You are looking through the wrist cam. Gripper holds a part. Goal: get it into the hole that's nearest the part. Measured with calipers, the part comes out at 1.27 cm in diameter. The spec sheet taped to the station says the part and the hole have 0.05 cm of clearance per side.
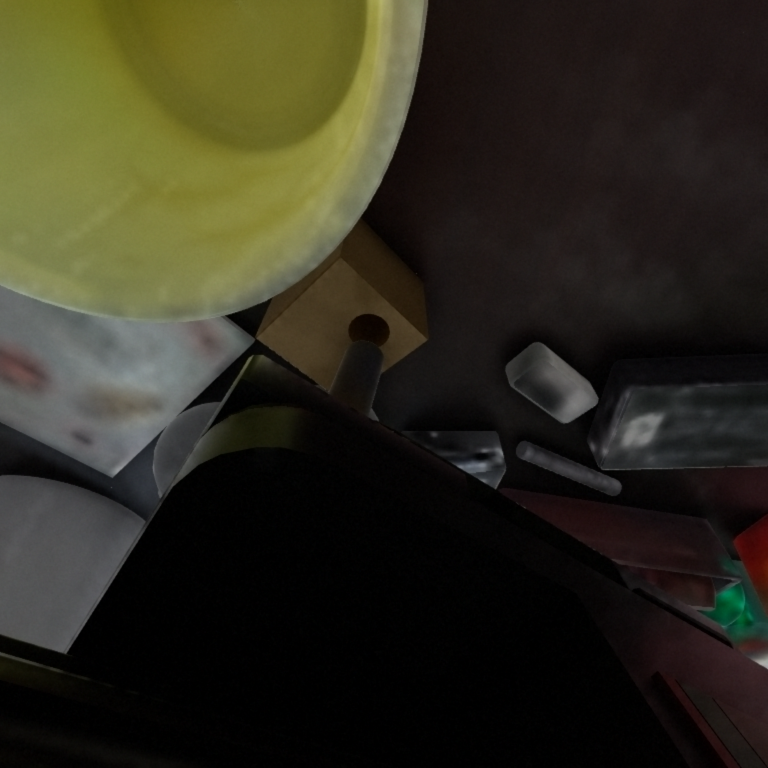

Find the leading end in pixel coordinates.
(365, 356)
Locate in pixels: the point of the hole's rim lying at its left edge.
(348, 329)
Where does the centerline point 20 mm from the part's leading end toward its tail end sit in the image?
(351, 395)
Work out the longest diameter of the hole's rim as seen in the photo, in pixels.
42 px
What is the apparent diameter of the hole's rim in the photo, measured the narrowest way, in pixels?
35 px
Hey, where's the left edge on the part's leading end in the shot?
(345, 352)
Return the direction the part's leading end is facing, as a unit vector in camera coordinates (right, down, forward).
[0.16, -0.61, 0.77]
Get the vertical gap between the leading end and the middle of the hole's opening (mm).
7.6 mm
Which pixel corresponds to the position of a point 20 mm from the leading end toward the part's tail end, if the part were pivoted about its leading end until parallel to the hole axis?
(361, 397)
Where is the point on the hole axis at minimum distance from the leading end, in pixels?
(367, 345)
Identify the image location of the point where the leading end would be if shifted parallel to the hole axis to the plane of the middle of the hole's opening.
(366, 342)
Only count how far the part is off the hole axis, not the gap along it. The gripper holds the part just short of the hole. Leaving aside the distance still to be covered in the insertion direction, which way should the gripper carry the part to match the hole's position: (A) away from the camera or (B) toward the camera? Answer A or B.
B
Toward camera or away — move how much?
4.5 mm toward the camera.
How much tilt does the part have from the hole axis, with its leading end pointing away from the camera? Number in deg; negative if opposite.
1.4
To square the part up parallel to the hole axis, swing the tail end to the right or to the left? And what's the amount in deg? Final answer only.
right, 7.9°
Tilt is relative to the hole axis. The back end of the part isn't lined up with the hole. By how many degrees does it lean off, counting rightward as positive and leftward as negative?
-7.9°
